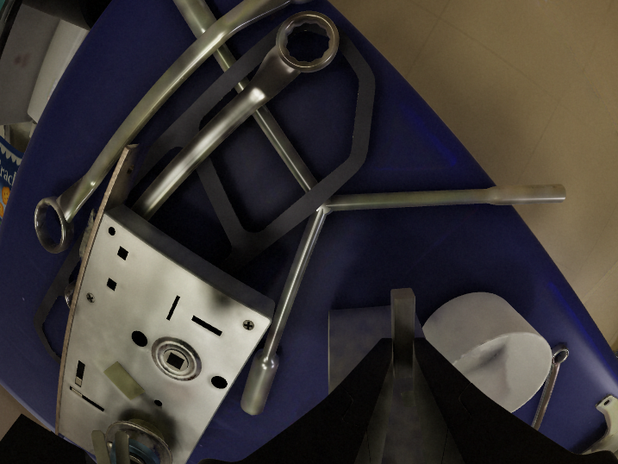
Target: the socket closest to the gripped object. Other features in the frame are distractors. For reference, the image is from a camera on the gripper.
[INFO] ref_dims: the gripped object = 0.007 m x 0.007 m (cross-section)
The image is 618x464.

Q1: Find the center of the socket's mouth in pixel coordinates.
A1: (413, 398)
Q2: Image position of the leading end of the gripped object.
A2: (402, 372)
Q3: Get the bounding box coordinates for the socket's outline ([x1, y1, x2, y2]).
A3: [400, 389, 427, 407]
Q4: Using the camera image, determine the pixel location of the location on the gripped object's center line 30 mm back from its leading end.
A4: (402, 300)
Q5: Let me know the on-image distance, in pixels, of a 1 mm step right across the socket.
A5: 2.6
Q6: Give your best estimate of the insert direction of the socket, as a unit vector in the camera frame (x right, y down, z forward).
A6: [0.02, 0.95, 0.31]
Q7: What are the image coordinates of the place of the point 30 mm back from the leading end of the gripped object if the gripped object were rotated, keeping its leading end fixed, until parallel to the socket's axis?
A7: (403, 304)
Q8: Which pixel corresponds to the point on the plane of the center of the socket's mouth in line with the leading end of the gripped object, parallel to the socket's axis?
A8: (402, 397)
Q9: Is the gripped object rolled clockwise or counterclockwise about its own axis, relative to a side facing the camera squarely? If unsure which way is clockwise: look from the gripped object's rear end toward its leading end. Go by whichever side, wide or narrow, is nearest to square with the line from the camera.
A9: counterclockwise
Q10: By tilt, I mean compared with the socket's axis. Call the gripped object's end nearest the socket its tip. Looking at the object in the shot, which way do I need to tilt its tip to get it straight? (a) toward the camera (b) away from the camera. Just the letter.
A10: b
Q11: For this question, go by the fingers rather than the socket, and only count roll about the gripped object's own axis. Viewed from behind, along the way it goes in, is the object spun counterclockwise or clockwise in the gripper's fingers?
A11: counterclockwise
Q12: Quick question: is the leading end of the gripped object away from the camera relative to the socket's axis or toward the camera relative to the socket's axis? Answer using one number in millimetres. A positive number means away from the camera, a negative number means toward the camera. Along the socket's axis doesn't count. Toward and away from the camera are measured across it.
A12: 0.1
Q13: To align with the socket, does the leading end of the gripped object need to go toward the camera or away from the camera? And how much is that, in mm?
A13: toward, 0.1 mm
